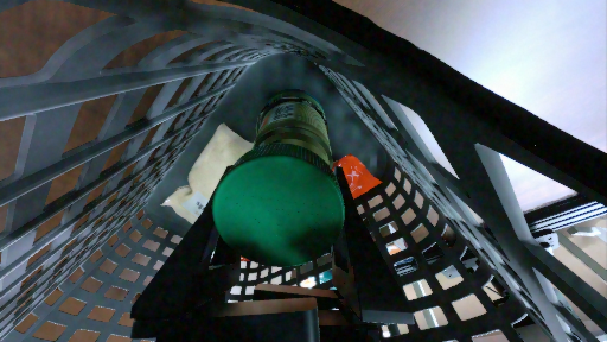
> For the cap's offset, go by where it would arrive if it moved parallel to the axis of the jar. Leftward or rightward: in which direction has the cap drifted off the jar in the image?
Leftward
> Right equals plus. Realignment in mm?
3.6 mm
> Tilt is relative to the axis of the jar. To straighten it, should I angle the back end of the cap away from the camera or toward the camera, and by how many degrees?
Away from the camera, 16 degrees
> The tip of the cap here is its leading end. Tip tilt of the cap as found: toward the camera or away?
As found, the tip is tilted 16° away from the camera.
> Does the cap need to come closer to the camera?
No.
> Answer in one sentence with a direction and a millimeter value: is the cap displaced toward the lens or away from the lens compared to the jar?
It is displaced 7.3 mm toward the lens.
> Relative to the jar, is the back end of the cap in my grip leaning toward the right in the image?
No
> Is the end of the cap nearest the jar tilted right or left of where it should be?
right
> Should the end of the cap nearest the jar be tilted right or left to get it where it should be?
left
